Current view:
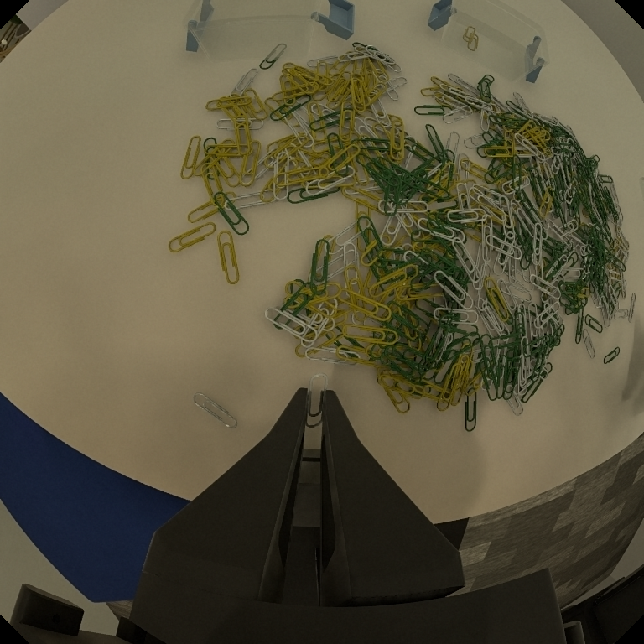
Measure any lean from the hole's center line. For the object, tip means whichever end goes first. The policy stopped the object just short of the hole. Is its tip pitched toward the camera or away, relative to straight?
Its tip is pitched away from the camera.

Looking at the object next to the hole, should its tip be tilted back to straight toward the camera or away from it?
Its tip should be tilted back toward the camera.

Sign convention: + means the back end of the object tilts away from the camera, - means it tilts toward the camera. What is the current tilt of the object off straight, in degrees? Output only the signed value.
-10

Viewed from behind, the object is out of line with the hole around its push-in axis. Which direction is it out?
Counterclockwise

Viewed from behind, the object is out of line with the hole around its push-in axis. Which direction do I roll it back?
Clockwise

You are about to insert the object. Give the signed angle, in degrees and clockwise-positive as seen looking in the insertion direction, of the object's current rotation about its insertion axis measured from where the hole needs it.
-18°

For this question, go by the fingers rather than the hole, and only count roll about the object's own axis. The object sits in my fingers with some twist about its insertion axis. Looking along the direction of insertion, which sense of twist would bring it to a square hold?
Clockwise

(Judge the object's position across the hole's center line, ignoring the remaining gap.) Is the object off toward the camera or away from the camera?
away from the camera

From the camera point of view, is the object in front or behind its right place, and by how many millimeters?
Behind, 3.7 mm

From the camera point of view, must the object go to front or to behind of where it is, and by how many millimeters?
To front, 3.7 mm

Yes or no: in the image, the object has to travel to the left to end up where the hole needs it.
Yes
